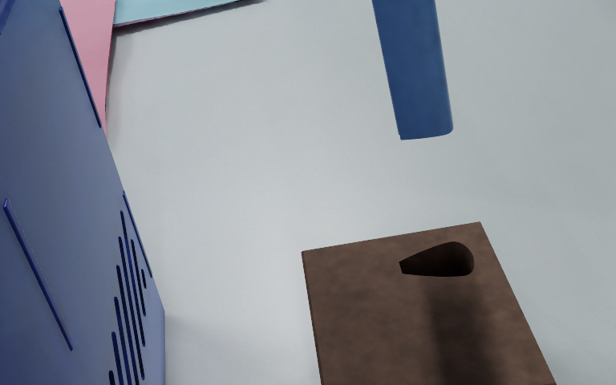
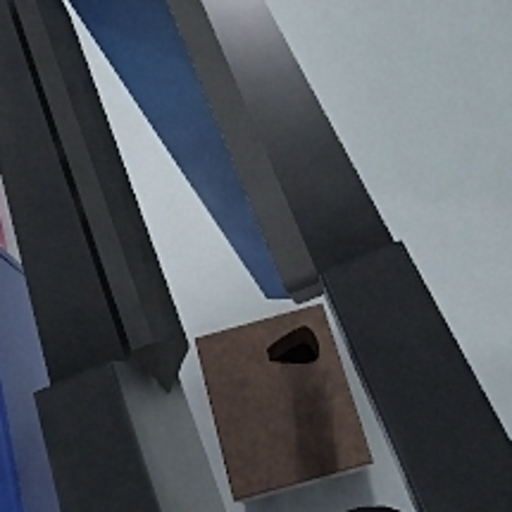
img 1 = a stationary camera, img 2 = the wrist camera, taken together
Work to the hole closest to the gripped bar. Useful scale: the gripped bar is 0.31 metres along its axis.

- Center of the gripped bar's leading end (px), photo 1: (426, 130)
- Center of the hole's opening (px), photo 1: (436, 261)
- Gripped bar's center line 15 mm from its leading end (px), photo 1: (416, 74)
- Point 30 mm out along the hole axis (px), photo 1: (433, 160)
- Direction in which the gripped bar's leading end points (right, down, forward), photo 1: [0.23, 0.78, 0.59]
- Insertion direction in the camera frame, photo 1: [0.12, 0.80, 0.59]
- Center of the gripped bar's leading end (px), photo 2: (284, 289)
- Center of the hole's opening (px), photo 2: (293, 348)
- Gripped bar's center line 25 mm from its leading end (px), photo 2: (273, 269)
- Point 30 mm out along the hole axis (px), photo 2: (292, 329)
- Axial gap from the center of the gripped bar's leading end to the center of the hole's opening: 29.8 mm
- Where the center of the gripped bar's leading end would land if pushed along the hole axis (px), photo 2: (286, 311)
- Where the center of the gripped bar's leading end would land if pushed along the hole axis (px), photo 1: (429, 228)
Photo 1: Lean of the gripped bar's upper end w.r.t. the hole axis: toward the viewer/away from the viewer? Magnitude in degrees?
1.1° toward
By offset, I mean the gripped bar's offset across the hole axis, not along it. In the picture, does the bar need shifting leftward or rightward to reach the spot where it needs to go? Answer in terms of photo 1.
It needs shifting rightward.
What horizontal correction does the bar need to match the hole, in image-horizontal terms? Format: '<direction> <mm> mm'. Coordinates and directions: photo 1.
right 1.4 mm
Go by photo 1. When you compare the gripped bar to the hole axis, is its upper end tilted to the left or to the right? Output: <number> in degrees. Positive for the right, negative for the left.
-6.3
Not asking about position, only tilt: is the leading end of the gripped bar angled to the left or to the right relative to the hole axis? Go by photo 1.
Right
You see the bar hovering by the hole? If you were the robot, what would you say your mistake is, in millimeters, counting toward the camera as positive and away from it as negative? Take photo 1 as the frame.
-12.8 mm
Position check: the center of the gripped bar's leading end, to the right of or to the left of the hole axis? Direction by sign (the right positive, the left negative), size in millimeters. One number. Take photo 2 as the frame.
-1.8
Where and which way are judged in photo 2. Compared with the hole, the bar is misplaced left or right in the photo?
Left
